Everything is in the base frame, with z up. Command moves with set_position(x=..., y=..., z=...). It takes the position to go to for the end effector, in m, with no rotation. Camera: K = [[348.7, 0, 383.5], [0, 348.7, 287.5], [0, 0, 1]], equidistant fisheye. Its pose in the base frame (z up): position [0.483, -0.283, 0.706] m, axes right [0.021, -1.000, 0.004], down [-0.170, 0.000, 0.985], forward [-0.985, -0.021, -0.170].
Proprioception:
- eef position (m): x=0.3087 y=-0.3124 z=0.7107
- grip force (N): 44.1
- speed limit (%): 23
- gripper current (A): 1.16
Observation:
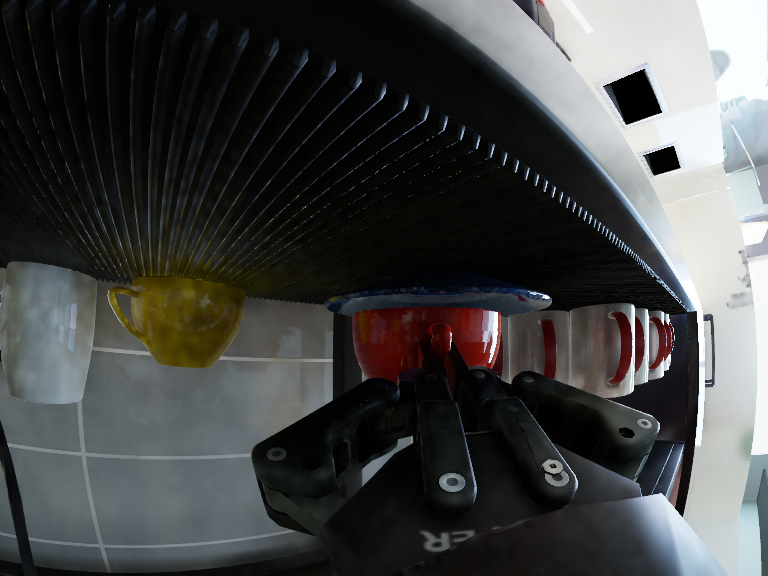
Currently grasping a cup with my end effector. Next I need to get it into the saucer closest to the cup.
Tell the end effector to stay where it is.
set_position(x=0.3087, y=-0.3124, z=0.7107)
